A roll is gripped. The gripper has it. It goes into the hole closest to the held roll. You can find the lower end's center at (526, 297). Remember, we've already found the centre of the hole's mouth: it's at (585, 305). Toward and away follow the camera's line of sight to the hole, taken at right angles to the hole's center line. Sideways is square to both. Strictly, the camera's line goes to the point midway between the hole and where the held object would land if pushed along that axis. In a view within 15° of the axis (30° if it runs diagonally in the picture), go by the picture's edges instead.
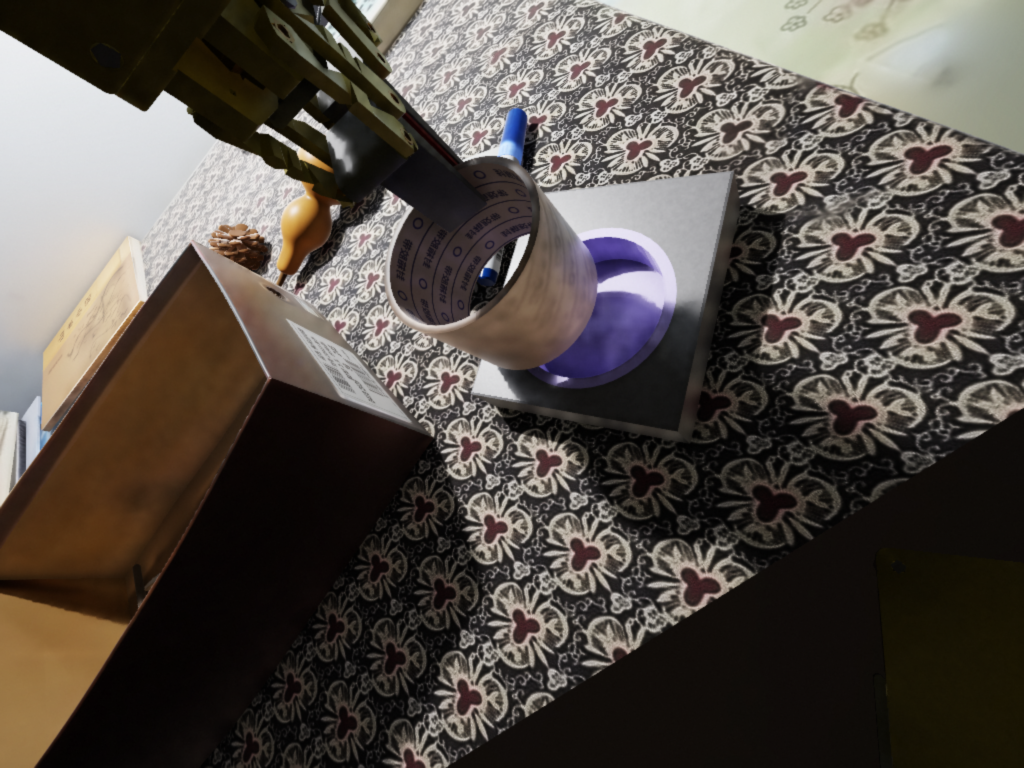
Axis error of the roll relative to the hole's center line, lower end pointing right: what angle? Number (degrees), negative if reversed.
+3

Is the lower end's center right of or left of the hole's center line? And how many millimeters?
left, 18.7 mm

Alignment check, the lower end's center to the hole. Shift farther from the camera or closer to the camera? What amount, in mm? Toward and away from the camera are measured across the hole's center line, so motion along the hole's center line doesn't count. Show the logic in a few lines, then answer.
Lower end at (526, 297), hole at (585, 305)
Gap along the axis ≈ 15.3 mm
Pushed straight in, it lands at (539, 309)
Its miss has a component of 29.4 px farther from the camera
Scale that way ≈ 1.5 px/mm
Offset = 29.4 / 1.5 = 19.6 mm
=> closer, 19.6 mm

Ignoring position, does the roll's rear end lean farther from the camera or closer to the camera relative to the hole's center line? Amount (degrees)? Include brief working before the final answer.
If it were straight, the roll would be seen about 41° from end-on
It's seen about 37° from end-on
Its rear end leans 41 - 37 = 4° closer to the camera, so its lower end points farther from the camera
=> closer, 4 deg

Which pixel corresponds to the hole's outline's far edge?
(544, 265)

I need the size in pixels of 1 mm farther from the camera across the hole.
1.6

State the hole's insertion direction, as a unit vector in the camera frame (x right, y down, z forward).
[0.51, 0.30, 0.81]

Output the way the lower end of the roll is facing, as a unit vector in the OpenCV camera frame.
[0.51, 0.21, 0.83]

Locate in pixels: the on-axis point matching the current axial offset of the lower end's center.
(573, 291)
